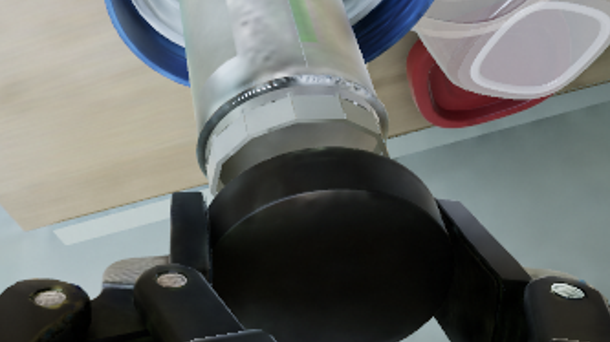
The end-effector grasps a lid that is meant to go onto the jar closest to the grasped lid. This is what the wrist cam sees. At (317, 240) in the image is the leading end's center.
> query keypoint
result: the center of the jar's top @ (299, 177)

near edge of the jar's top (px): (285, 121)
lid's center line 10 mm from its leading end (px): (325, 276)
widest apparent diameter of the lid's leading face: 243 px
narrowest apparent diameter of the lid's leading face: 171 px
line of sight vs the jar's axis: 55°
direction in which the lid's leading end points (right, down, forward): [0.01, -0.58, 0.82]
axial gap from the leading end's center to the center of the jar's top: 25.4 mm
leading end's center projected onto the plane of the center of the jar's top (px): (293, 146)
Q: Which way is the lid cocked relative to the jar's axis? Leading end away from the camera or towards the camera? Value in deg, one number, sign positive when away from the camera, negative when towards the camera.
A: 14
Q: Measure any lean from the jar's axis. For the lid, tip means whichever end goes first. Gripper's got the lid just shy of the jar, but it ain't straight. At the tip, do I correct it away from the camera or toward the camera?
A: Toward
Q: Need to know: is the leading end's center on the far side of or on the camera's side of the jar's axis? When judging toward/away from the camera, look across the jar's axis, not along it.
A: camera's side
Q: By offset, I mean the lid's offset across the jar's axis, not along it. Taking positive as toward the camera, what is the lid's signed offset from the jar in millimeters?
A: +12.3 mm
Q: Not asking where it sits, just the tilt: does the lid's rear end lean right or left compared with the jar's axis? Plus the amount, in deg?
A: left, 1°
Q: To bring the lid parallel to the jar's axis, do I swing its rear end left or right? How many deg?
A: right, 1°
